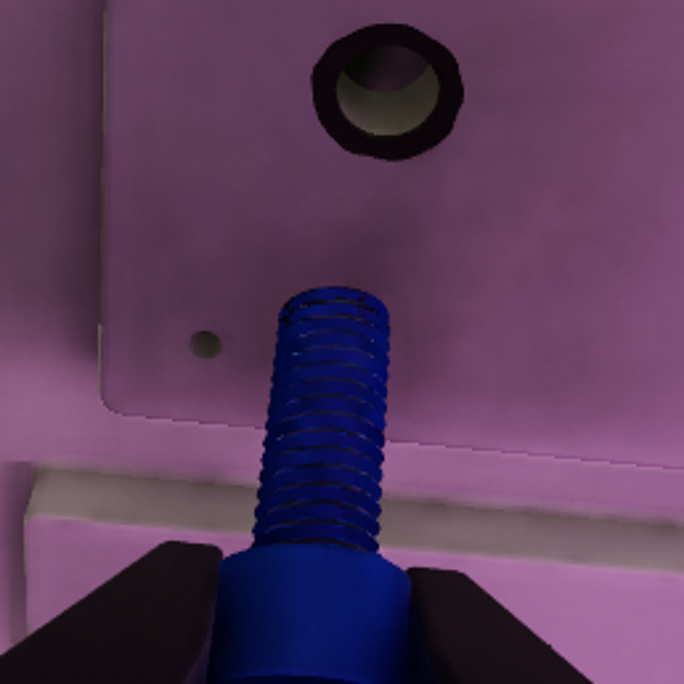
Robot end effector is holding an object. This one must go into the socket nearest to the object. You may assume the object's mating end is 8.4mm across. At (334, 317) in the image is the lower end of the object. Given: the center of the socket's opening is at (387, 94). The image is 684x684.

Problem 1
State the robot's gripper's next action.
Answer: Swing the object's rear end 3° right and 21° closer to the camera, pivoting on its leading end. Move the object 5 mm right and 8 mm closer to the camera. Then slide it straight in.
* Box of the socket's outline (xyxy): [336, 45, 439, 140]
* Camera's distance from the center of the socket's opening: 10.0 cm
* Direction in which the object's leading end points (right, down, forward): [0.04, -0.82, 0.57]
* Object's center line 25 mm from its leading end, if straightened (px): (331, 578)
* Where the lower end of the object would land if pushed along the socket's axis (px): (336, 177)
